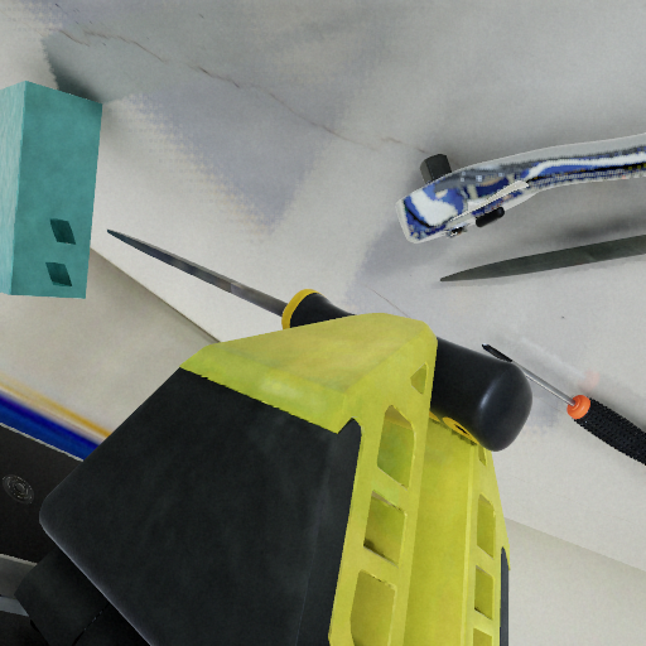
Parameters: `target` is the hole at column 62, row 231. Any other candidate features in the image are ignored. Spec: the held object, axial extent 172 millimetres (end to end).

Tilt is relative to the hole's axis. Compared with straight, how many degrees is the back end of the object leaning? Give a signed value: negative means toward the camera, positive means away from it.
-2°
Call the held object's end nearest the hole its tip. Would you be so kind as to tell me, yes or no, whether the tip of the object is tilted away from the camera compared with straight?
Yes
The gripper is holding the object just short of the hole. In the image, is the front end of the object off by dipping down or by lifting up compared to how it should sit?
up
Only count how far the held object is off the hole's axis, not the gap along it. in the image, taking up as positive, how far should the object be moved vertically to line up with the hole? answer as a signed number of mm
-2.0 mm
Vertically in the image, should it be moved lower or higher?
Lower
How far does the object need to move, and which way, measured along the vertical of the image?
2.0 mm toward the bottom
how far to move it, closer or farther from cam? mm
closer, 7.1 mm
